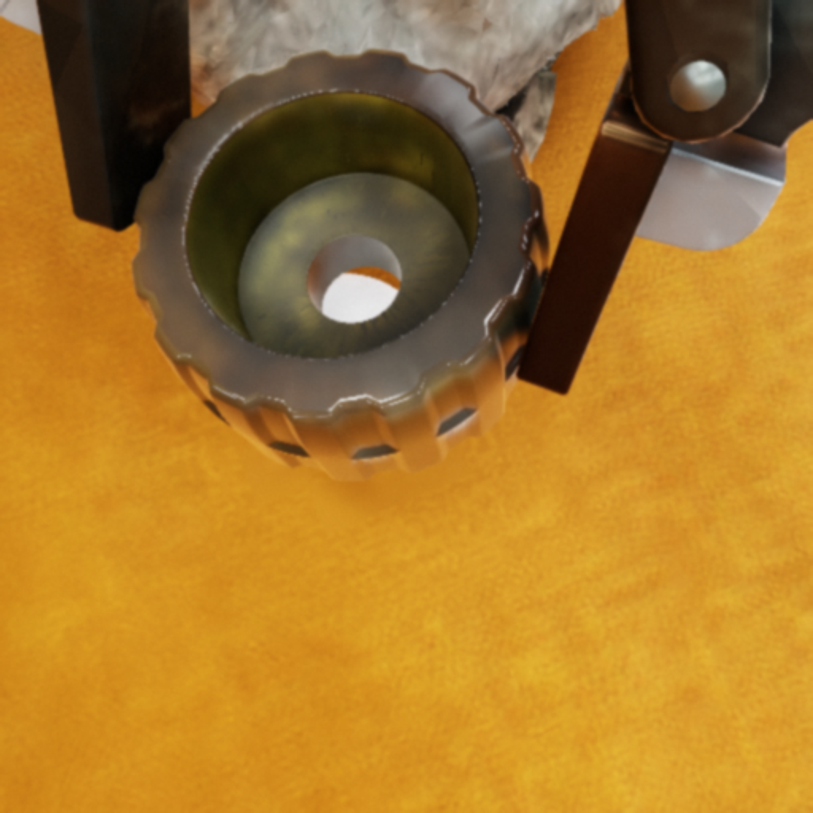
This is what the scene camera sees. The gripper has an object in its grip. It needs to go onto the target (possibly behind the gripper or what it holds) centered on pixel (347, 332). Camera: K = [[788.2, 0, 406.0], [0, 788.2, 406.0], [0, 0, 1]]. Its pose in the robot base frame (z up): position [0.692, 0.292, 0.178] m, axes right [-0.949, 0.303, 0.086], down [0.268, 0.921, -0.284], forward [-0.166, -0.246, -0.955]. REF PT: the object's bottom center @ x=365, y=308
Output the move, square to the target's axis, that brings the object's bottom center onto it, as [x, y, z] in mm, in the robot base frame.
[3.4, 0.3, 0.0]
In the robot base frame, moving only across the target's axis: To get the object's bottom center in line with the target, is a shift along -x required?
no
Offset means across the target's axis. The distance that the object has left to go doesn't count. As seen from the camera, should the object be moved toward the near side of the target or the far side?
near
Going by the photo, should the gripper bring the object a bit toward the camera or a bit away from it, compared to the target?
A bit toward the camera, 1 mm.
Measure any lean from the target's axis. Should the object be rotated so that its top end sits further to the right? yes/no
yes
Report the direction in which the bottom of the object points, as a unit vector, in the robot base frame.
[-0.19, 0.05, -0.98]
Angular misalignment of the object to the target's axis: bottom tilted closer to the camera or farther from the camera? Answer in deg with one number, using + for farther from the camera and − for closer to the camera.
1
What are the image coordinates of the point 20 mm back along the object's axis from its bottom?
x=345, y=256
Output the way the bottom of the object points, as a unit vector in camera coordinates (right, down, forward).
[0.11, 0.28, 0.96]
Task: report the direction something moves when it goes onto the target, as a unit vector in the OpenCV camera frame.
[-0.09, 0.28, 0.95]
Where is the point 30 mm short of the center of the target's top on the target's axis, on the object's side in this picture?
x=350, y=255
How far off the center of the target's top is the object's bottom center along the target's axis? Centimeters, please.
0.8 cm
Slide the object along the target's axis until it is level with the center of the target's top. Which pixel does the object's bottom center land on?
x=364, y=325
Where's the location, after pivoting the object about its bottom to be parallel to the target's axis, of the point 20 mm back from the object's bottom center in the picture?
x=370, y=255
